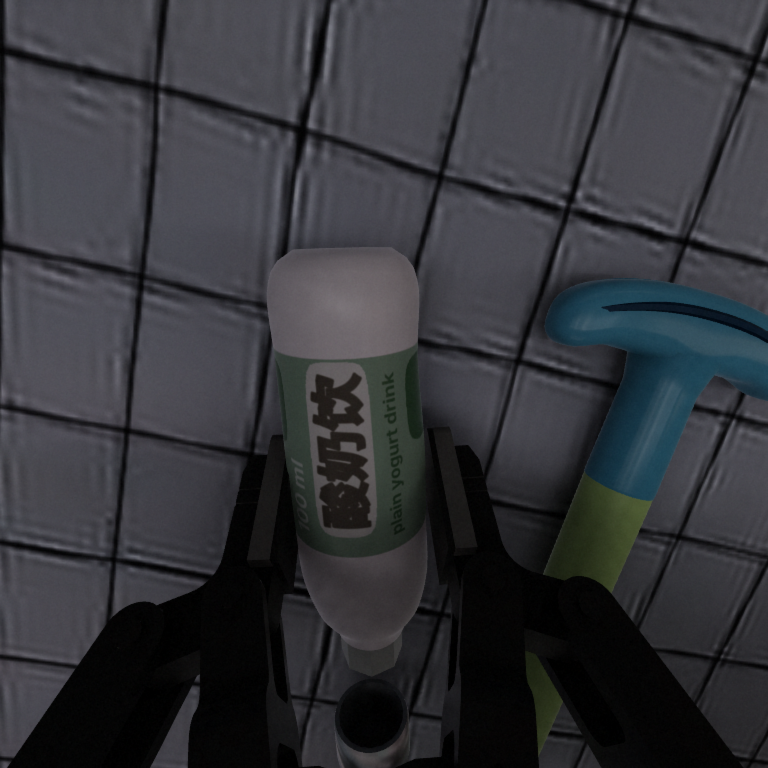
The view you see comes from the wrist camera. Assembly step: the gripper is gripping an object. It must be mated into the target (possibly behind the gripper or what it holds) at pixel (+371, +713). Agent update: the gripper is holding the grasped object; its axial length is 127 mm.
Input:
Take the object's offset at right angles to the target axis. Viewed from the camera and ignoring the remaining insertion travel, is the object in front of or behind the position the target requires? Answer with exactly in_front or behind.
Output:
behind
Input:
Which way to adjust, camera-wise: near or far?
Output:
Near.
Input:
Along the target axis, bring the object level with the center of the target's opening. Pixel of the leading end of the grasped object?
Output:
(376, 699)
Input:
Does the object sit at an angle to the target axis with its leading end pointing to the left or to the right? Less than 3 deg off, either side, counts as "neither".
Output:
neither
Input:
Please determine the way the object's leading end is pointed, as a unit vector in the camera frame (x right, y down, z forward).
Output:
[0.04, 0.95, 0.32]
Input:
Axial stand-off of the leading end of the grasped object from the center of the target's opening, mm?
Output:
22.3 mm
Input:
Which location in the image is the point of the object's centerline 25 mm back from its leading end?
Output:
(368, 588)
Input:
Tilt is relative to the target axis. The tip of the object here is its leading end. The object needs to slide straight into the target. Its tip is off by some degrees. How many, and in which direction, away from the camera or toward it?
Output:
5 degrees, away from the camera.
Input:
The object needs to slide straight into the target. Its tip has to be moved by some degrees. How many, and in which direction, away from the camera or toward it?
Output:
5 degrees, toward the camera.
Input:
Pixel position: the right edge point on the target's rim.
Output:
(403, 707)
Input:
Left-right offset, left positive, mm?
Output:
-2.2 mm
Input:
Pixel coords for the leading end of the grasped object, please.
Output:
(372, 646)
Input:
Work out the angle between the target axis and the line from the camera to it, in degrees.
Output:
38
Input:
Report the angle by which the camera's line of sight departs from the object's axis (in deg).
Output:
39
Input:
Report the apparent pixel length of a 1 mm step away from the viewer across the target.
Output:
3.0
